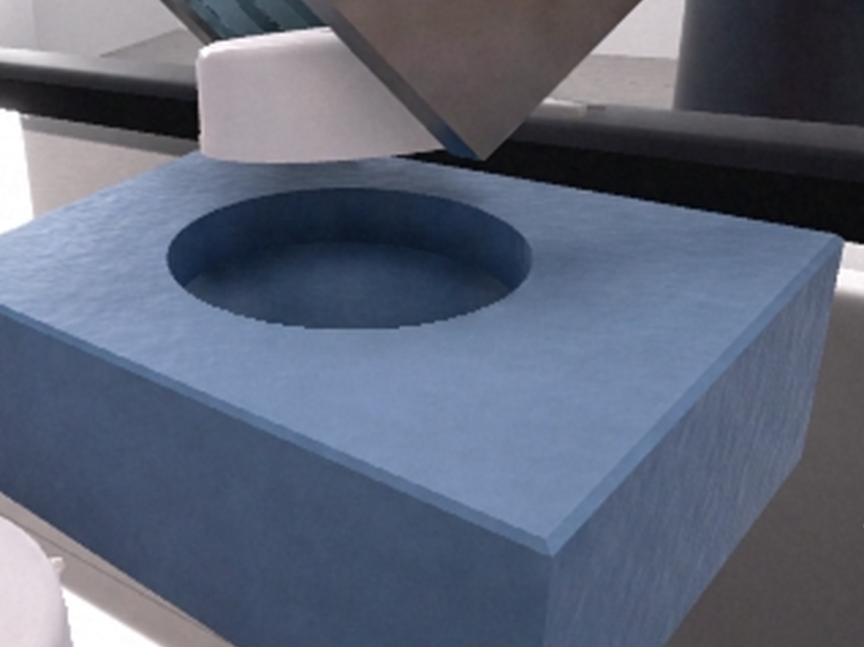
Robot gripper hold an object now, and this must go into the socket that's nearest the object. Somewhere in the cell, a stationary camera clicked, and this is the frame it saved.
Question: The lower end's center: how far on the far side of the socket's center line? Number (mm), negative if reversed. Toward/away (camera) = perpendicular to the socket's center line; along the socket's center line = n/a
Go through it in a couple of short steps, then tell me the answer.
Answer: Lower end at [343, 138], socket at [340, 248]
Gap along the axis ≈ 7.9 mm
Pushed straight in, it lands at [343, 206]
Its miss has a component of 41.6 px further from the camera
Scale that way ≈ 3.62 px/mm
Offset = 41.6 / 3.62 = 11.5 mm
Answer: 11.5

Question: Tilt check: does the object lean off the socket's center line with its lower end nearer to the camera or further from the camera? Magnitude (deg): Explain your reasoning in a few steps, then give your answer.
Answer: Lower end at [343, 138]
10 mm back along its center line: [338, 44]
If it were straight, that would be at [343, 46]
The difference has a component of 3.7 px further from the camera
At about 2.14 px/mm, that's 3.7 / 2.14 = 1.7 mm
Its top leans asin(1.7 / 10) = 10° that way, so its lower end points nearer to the camera
Answer: 10 degrees nearer

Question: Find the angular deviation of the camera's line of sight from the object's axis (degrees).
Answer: 82
